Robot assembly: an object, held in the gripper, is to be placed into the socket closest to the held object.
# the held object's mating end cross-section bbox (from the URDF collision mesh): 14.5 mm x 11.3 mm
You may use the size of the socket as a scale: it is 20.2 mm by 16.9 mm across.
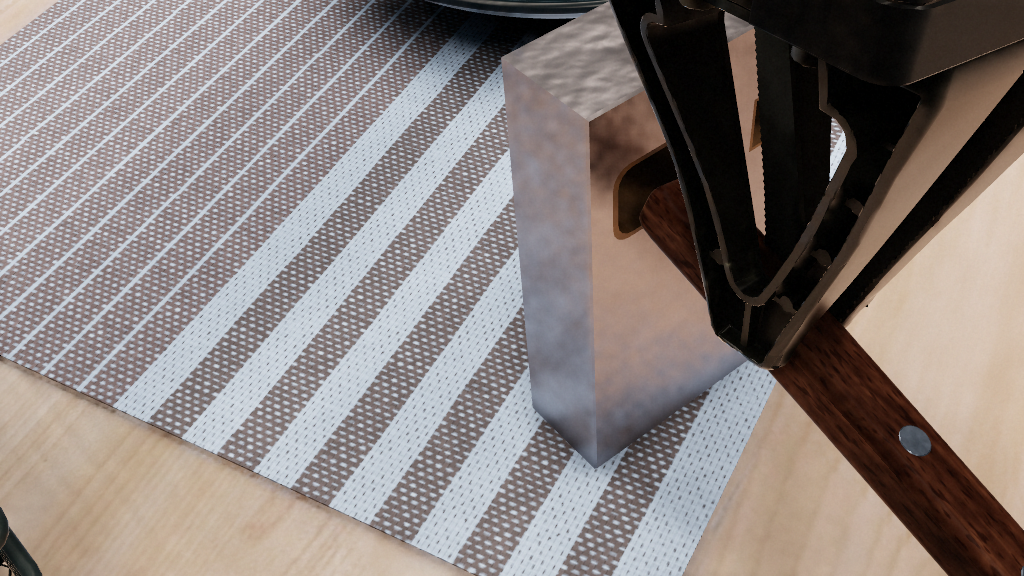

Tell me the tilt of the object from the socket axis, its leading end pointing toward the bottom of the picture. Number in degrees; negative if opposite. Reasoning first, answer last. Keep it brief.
Leading end at (668,192)
50 mm back along its center line: (849,396)
If it were straight, that would be at (878,348)
The difference has a component of 58.0 px toward the bottom of the picture
At about 6.03 px/mm, that's 58.0 / 6.03 = 9.6 mm
Its back end leans asin(9.6 / 50) = 11° that way, so its leading end points toward the top of the picture
Answer: -11
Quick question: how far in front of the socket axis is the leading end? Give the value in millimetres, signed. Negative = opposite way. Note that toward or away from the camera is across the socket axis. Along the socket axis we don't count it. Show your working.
Leading end at (668,192), socket at (657,184)
Gap along the axis ≈ 4.9 mm
Pushed straight in, it lands at (650,179)
Its miss has a component of 9.0 px toward the viewer
Scale that way ≈ 2.8 px/mm
Offset = 9.0 / 2.8 = 3.2 mm
Answer: +3.2
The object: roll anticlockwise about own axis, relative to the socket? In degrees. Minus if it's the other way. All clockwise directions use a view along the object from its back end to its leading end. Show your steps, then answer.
Across its leading end, its midline runs from (641,203) to (694,181)
Matched to the socket, that would run from (639,208) to (696,176)
So it's rolled about 12° clockwise
Answer: -12
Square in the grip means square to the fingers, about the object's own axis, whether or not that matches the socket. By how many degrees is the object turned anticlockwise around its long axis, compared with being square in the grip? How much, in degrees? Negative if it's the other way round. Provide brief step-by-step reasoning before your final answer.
Across its leading end, its midline runs from (641,203) to (694,181)
Square in the fingers, that would run from (641,203) to (694,181)
So it's rolled about 0°
Answer: 0
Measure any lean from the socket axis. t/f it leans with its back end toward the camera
false
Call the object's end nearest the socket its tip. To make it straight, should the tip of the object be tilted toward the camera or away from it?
The tip should be tilted 10° away from the camera.
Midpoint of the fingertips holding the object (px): (777,332)
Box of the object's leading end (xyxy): [636, 166, 700, 218]
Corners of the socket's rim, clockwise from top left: (618,175), (698,127), (694,192), (618,240)
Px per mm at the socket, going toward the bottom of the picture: 5.3
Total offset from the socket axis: 3.2 mm
